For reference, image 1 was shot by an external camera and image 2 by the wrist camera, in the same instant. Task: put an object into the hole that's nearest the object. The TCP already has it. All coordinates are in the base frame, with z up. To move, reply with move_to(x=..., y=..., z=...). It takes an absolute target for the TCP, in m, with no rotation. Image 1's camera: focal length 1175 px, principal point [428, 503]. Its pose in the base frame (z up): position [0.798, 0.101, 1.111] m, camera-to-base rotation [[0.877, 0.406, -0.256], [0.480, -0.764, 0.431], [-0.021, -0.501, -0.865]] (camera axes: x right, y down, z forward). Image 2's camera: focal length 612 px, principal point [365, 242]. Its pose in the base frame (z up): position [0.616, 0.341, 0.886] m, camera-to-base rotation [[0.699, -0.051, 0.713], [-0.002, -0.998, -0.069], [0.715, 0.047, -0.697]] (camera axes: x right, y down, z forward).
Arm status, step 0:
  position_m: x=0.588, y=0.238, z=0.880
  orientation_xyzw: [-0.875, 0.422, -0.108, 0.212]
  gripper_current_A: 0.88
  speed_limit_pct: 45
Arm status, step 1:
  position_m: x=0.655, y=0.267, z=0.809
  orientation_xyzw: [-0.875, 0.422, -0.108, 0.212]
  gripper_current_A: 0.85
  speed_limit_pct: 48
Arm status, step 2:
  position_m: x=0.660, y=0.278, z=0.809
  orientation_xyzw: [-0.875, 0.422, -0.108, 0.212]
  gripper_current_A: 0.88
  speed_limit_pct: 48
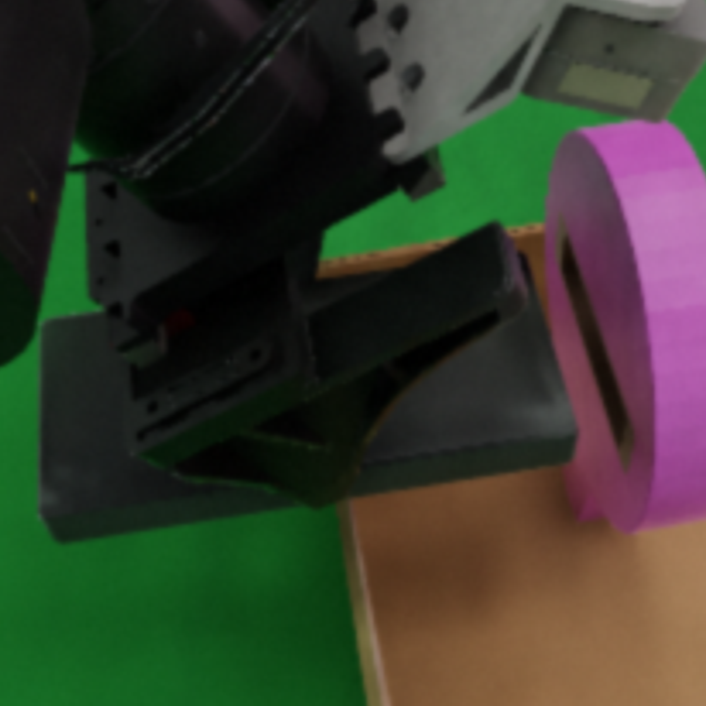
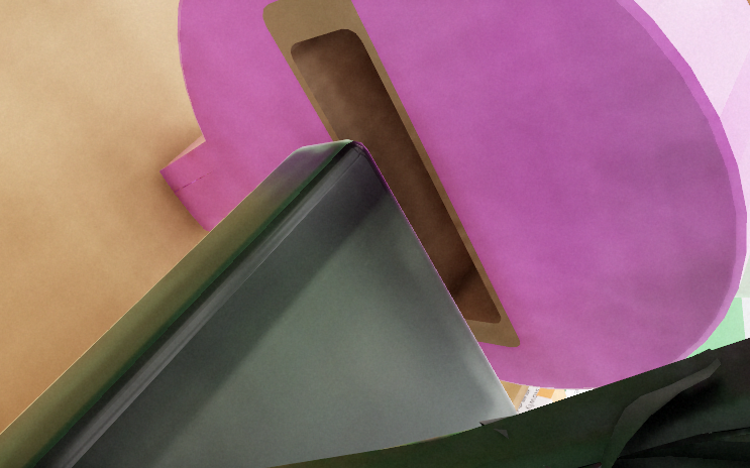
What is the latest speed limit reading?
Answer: 48%
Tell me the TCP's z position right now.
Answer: 0.809
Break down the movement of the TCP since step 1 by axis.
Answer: x=0.005, y=0.011, z=0.000
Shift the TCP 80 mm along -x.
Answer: move_to(x=0.580, y=0.278, z=0.809)
